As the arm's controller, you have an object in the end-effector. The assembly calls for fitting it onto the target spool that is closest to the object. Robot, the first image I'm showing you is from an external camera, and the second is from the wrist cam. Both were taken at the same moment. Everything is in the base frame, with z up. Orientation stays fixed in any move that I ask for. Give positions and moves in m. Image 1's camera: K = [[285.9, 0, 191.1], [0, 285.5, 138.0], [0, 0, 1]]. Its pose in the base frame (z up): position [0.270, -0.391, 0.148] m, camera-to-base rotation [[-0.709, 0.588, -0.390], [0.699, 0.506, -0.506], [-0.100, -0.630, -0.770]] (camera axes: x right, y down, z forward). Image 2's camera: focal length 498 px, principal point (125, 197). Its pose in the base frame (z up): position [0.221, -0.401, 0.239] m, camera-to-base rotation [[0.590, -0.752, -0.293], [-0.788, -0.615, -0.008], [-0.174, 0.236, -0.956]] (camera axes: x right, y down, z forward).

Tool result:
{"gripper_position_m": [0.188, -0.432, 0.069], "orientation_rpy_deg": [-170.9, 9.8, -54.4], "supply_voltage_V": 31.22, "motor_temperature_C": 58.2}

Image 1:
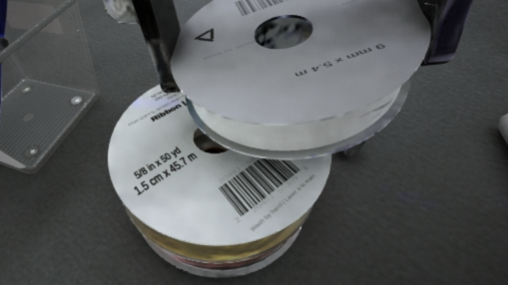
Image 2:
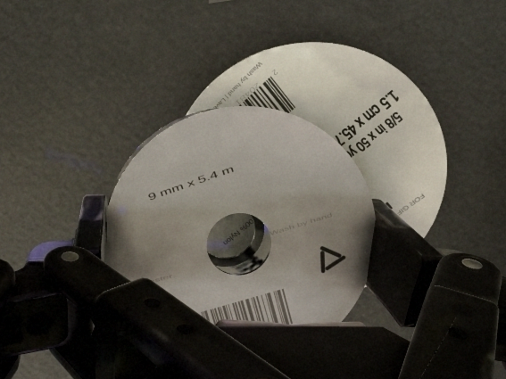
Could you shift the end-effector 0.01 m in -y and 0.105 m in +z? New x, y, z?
[0.188, -0.442, 0.174]

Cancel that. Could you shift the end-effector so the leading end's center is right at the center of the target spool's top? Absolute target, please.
[0.215, -0.446, 0.044]
